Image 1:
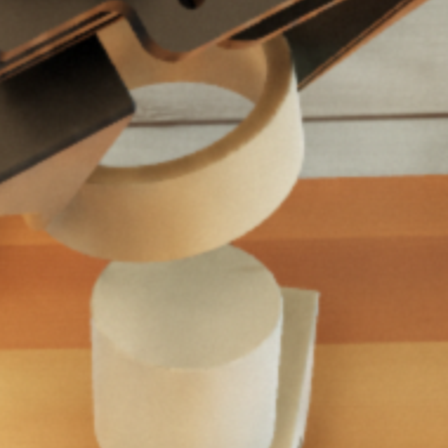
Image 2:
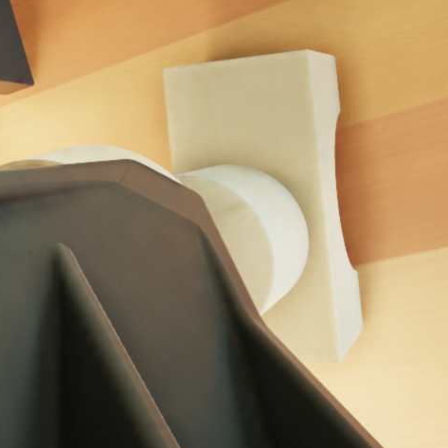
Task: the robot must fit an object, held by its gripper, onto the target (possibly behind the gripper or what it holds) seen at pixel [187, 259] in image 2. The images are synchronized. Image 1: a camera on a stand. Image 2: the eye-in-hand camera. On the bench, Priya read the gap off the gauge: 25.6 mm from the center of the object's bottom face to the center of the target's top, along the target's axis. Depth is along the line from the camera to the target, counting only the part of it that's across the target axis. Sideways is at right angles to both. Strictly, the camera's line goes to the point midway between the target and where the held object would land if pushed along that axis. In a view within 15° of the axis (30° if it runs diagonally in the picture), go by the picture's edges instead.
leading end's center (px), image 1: (161, 160)
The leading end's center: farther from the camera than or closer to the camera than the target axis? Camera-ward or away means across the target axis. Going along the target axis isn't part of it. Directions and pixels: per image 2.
farther
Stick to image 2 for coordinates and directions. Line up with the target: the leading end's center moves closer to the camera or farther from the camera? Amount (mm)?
closer, 3 mm
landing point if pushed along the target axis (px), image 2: (163, 251)
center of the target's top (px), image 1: (186, 299)
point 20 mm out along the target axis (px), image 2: (145, 280)
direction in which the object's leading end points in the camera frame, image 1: [0.21, 0.68, 0.70]
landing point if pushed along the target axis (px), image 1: (160, 289)
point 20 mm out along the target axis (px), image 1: (188, 200)
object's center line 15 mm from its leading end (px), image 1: (144, 80)
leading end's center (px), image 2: (104, 278)
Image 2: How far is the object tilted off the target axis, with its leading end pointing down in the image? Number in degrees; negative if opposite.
-1
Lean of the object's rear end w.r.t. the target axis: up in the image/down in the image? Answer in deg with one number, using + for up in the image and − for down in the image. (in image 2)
-1
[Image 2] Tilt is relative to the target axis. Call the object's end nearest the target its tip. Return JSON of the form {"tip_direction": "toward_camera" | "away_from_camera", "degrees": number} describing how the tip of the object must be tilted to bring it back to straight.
{"tip_direction": "away_from_camera", "degrees": 9}
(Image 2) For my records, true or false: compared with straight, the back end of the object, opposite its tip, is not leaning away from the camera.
False
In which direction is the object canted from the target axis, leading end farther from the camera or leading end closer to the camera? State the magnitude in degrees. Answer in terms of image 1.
farther, 3°
